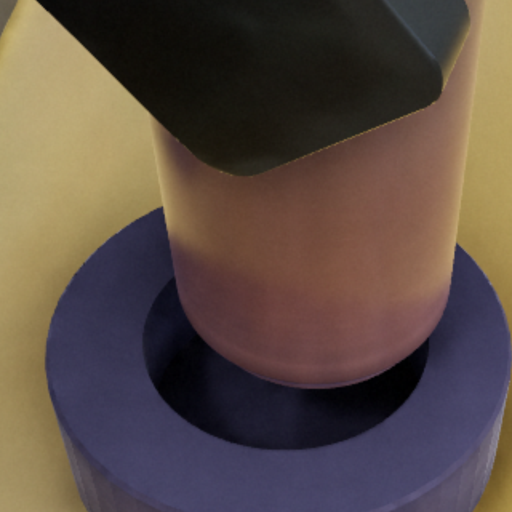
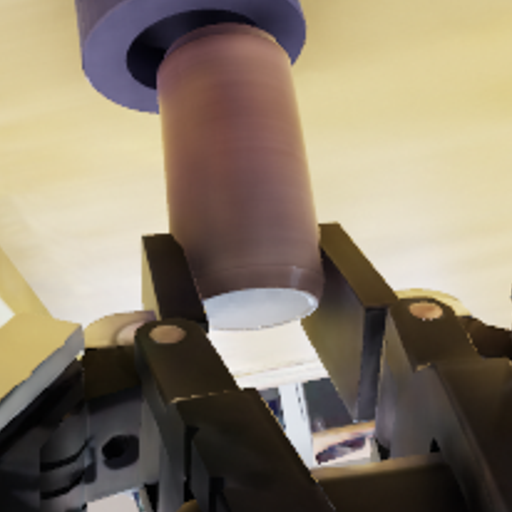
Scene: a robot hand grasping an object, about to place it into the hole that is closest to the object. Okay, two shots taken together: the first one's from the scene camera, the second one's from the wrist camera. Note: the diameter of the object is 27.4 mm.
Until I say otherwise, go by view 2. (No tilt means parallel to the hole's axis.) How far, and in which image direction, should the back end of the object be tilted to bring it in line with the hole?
3.7° to the right
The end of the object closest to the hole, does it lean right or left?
It leans right.
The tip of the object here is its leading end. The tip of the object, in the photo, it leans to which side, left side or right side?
right
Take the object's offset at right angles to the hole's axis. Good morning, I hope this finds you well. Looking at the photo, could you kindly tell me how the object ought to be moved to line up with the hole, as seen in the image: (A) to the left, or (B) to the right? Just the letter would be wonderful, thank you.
A
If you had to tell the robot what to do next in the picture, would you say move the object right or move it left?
I'd say move it left.
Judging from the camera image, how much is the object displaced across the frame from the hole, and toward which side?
5.0 mm toward the right
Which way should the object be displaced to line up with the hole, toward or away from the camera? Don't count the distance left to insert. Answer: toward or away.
toward
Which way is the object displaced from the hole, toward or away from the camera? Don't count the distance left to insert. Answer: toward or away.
away
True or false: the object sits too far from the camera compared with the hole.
True
